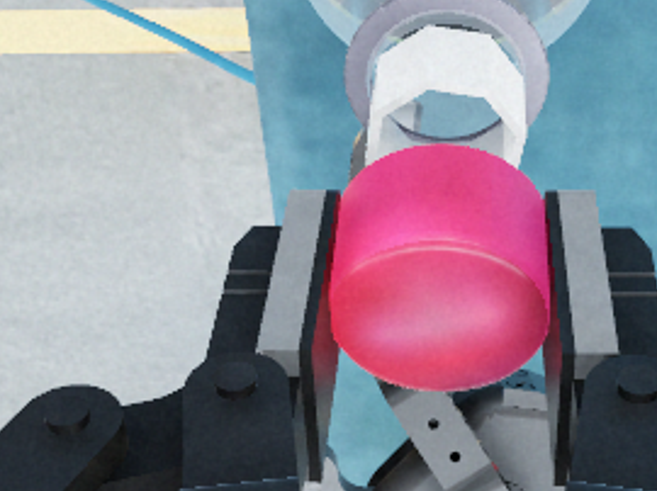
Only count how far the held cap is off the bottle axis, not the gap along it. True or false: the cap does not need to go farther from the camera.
True
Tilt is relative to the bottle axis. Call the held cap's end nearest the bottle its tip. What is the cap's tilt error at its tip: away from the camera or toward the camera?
The tip is off by 5° toward the camera.
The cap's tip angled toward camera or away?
toward
